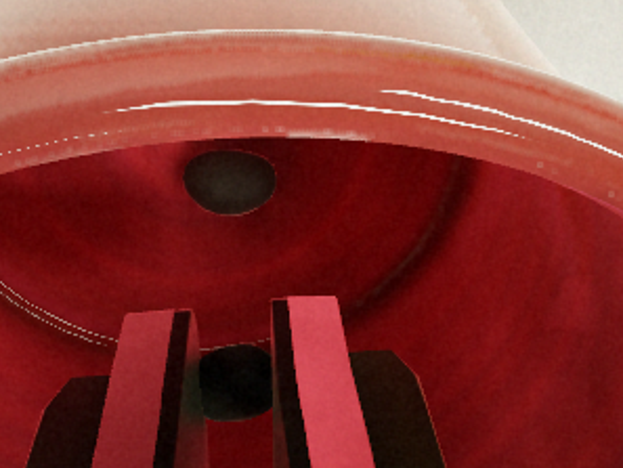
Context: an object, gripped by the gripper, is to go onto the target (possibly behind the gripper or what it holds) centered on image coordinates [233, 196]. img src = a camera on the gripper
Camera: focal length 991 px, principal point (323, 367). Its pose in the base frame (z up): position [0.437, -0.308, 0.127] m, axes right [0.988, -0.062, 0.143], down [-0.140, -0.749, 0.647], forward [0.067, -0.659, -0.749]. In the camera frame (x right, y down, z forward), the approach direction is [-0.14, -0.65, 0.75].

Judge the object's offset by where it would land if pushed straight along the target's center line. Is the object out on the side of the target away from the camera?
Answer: Yes
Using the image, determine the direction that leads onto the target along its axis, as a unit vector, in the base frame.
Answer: [0.00, 0.00, -1.00]
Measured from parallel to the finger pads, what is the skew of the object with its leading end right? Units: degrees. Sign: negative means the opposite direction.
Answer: -4
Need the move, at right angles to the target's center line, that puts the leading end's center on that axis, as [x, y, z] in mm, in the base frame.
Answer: [2.6, 2.1, 0.0]
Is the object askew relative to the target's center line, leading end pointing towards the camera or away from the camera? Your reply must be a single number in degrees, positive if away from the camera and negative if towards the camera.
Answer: -2
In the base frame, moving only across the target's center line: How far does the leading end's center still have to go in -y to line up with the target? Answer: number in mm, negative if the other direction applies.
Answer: -2
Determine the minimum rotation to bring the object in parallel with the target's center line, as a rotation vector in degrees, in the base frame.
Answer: [-2, 0, 0]
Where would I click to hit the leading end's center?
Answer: (234, 370)
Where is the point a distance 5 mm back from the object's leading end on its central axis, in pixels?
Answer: (238, 402)
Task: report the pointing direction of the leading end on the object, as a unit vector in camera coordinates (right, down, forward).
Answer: [-0.14, -0.67, 0.73]
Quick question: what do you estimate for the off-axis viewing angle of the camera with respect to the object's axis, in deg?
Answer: 42
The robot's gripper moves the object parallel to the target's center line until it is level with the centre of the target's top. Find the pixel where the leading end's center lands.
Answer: (216, 212)
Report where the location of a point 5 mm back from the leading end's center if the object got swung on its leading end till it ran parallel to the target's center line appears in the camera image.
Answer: (238, 401)
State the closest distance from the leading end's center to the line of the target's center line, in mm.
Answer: 3
